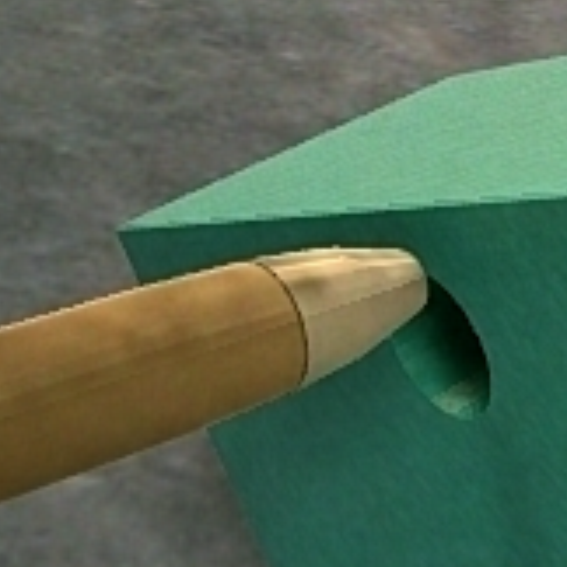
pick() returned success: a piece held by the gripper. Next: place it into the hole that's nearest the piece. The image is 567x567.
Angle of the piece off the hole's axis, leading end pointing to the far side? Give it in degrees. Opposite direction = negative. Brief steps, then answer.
If it were straight, the piece would be seen about 61° from end-on
It's seen about 52° from end-on
Its rear end leans 61 - 52 = 9° to the near side, so its leading end points to the far side
=> 9
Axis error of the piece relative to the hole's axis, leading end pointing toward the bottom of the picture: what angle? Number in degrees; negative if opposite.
7
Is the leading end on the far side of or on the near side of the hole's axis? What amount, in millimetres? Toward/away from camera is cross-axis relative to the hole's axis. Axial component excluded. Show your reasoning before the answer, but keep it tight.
Leading end at (410, 279), hole at (435, 344)
Gap along the axis ≈ 3.1 mm
Pushed straight in, it lands at (442, 263)
Its miss has a component of 46.1 px to the near side
Scale that way ≈ 6.27 px/mm
Offset = 46.1 / 6.27 = 7.4 mm
=> 7.4 mm to the near side
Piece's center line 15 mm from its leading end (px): (245, 334)
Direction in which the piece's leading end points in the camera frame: [0.65, -0.31, 0.69]
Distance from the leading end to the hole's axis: 9.0 mm
